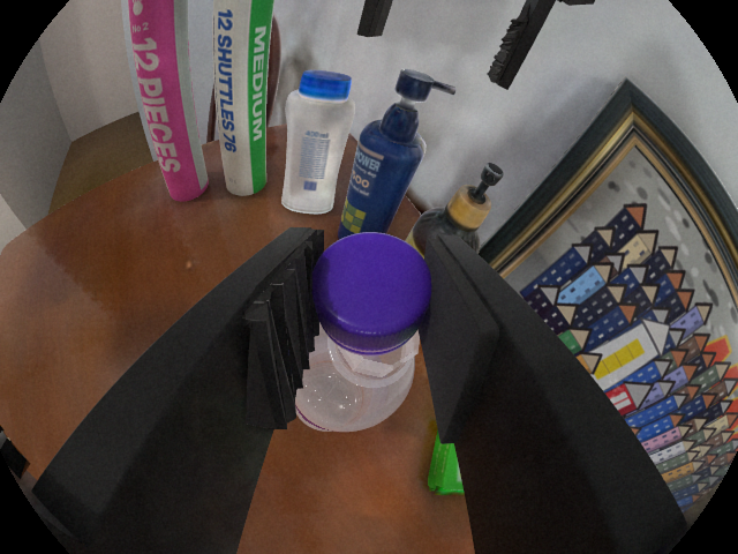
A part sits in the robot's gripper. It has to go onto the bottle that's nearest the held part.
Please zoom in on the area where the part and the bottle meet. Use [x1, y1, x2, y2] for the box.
[310, 230, 480, 400]
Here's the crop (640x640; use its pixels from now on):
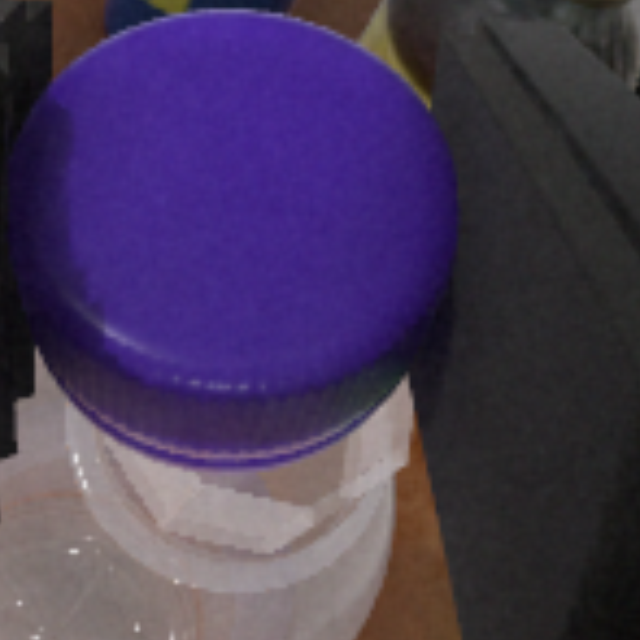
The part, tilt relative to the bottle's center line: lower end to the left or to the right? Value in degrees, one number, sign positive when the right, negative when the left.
11
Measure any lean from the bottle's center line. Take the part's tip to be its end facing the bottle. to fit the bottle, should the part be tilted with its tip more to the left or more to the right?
left
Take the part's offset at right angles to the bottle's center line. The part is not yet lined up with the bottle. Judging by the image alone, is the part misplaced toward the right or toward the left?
Toward the left
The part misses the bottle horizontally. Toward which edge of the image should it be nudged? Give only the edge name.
right
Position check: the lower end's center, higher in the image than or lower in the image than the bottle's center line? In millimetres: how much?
higher, 5 mm
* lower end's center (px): (226, 289)
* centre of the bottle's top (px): (278, 374)
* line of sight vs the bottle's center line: 26°
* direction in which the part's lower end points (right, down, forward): [-0.03, 0.54, 0.84]
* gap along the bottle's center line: 4 mm
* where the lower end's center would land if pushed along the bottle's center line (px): (215, 309)
